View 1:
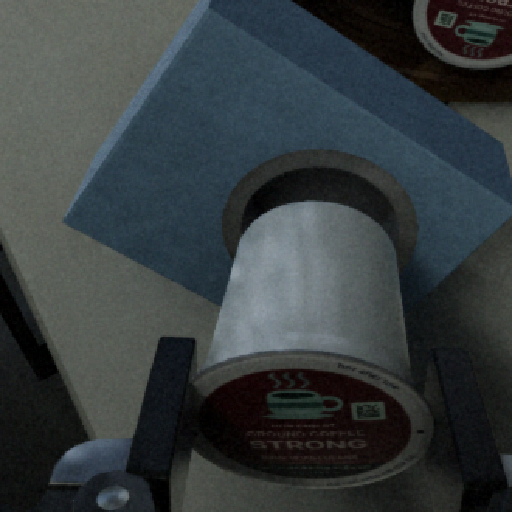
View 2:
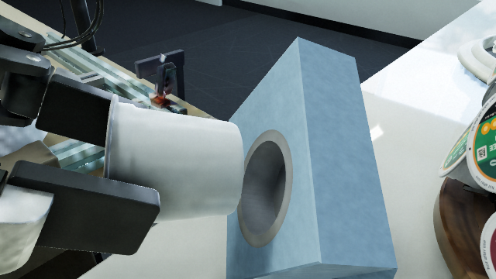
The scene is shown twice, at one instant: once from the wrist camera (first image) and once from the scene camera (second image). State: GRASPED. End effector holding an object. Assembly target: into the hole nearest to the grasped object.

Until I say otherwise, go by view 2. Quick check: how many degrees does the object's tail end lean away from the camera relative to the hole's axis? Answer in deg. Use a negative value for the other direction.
6

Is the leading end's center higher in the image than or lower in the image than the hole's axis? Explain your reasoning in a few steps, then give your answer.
Leading end at [231, 168], hole at [260, 186]
Gap along the axis ≈ 15.7 mm
Pushed straight in, it lands at [266, 174]
Its miss has a component of 13.1 px up in the image
Scale that way ≈ 2.42 px/mm
Offset = 13.1 / 2.42 = 5.4 mm
Answer: higher

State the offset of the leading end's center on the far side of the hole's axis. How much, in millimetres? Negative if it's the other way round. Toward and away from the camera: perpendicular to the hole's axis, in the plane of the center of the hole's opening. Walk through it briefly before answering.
View 2: leading end at [231, 168], hole at [260, 186]
View 1: leading end at [317, 252], hole at [319, 232]
Let g be the gap along the axis, d the offset away from view 2's camera, and s the offset downward in view 2
s ≈ -5.4 mm
In view 2 it looks 12.5 mm out along the axis: 0.9 g + 0.44 d + 0.01 s = 12.5
In view 1 it looks -0.2 mm across the axis (right is positive): -0.82 d + 0.57 s = -0.2
Solving: g = 15.7 mm, d = -3.5 mm
Answer: -3.5

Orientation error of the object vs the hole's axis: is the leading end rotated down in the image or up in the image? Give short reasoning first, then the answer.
Leading end at [231, 168]
30 mm back along its center line: [152, 166]
If it were straight, that would be at [154, 154]
The difference has a component of 11.3 px down in the image
At about 2.77 px/mm, that's 11.3 / 2.77 = 4.1 mm
Its tail end leans asin(4.1 / 30) = 8° that way, so its leading end points up in the image
Answer: up

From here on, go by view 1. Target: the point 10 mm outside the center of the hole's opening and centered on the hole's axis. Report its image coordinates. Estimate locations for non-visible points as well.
[317, 258]

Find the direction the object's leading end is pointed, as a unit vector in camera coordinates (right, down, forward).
[0.06, -0.69, 0.72]

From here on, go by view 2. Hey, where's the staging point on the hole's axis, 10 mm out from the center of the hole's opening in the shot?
[239, 183]

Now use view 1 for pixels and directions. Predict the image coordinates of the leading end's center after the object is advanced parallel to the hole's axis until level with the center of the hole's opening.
[320, 211]

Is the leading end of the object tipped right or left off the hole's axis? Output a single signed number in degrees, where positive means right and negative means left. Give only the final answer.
0
